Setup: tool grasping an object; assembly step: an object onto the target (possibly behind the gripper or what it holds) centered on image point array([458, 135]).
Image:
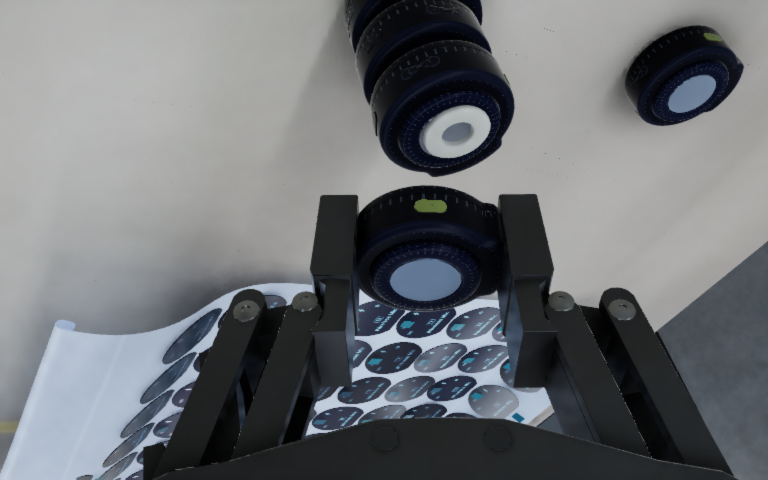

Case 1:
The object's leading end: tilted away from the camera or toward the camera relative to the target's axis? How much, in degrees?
Away, 7°

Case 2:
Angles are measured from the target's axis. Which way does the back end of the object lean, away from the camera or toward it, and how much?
Toward the camera, 7 degrees.

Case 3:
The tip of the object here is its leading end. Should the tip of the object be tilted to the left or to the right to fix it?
The tip should be tilted to the left.

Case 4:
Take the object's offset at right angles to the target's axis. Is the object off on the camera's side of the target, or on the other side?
the other side

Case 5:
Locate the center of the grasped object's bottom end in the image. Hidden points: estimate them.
[428, 232]

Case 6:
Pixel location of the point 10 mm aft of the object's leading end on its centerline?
[430, 272]

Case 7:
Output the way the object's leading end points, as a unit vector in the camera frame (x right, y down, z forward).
[0.01, -0.78, 0.62]

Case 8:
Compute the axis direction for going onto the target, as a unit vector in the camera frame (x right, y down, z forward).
[-0.23, -0.79, 0.57]

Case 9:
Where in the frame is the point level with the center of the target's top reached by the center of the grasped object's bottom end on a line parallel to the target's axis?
[410, 180]
